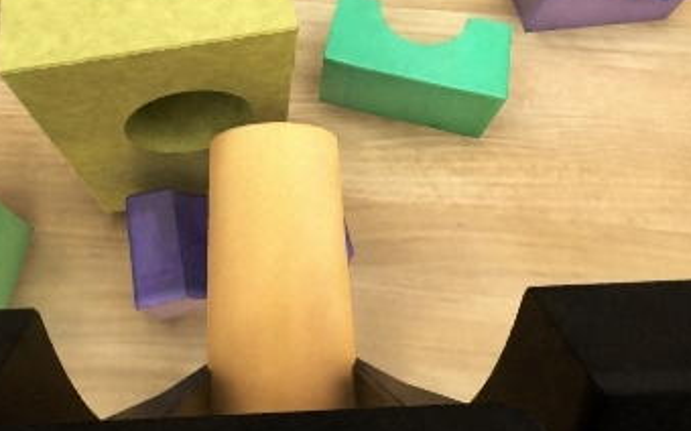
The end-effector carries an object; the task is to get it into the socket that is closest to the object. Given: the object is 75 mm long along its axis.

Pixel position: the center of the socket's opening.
(190, 124)
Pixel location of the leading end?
(272, 141)
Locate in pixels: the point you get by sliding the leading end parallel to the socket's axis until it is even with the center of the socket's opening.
(263, 101)
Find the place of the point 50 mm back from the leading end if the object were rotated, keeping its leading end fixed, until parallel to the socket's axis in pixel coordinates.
(312, 318)
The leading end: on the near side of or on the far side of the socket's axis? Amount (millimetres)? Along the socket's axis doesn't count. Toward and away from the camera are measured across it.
near side, 6.5 mm
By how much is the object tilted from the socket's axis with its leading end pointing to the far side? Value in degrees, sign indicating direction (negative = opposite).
-7
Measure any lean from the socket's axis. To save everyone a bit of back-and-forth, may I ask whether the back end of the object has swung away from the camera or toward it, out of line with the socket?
Away
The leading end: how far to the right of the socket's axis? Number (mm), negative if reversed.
+24.4
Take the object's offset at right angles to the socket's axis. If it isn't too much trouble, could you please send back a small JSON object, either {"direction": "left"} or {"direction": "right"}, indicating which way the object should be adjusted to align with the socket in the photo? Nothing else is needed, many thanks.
{"direction": "left"}
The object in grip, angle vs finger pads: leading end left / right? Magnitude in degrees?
right, 1 degree
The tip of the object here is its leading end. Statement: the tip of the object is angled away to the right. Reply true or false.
true
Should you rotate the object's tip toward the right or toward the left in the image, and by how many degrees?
Toward the left, 10°
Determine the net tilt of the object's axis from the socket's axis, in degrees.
13 degrees
